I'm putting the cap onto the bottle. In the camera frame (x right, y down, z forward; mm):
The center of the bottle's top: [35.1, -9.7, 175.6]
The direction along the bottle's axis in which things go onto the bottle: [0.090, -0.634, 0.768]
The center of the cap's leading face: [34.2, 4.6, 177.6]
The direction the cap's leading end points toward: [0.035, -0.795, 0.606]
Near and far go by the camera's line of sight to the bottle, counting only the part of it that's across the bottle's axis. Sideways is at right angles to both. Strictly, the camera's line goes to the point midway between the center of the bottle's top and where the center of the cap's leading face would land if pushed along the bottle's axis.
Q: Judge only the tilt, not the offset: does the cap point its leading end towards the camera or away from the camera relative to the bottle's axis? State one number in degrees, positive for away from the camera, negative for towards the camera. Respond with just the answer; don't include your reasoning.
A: -13.5
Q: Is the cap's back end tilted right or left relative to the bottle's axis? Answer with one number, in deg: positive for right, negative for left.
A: 0.4
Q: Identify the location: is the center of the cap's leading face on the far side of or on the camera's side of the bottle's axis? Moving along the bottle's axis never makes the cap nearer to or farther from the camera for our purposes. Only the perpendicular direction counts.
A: far side
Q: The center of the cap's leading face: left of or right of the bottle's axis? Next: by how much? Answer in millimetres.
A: left, 3 mm
